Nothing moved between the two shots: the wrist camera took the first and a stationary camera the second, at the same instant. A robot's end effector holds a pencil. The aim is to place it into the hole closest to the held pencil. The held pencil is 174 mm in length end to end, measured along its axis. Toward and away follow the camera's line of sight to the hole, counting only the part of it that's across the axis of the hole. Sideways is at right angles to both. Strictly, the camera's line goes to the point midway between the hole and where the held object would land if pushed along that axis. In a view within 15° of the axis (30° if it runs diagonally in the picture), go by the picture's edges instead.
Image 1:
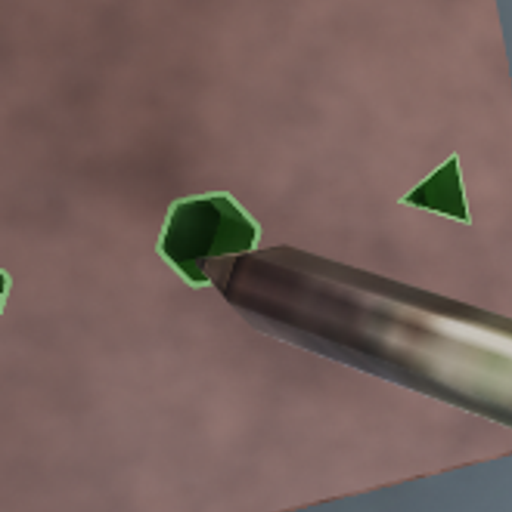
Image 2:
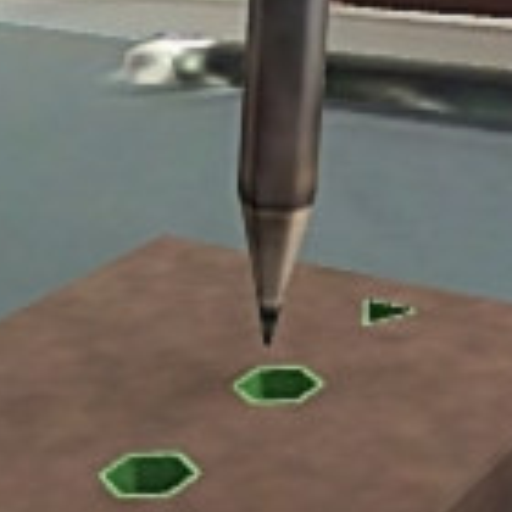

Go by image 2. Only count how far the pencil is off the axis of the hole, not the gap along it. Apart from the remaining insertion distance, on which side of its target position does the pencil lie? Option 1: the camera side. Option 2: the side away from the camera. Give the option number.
1

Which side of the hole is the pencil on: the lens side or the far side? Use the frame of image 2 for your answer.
the lens side

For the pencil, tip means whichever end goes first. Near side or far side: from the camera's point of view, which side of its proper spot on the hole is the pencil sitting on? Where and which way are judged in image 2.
Near side

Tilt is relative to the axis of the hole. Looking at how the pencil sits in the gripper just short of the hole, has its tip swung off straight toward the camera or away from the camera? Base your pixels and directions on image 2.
Its tip has swung 5° toward the camera.

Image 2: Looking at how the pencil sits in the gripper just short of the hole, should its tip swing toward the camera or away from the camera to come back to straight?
Its tip should swing 5° away from the camera.

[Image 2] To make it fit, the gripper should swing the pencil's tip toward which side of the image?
Right

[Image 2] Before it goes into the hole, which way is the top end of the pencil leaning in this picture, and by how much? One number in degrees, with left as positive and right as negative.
-6°

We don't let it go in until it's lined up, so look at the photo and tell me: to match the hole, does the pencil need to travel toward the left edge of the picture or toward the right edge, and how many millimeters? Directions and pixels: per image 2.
Toward the right edge, 0.8 mm

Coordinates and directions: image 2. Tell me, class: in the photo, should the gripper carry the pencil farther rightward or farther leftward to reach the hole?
It should carry it farther rightward.

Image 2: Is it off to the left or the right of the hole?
left
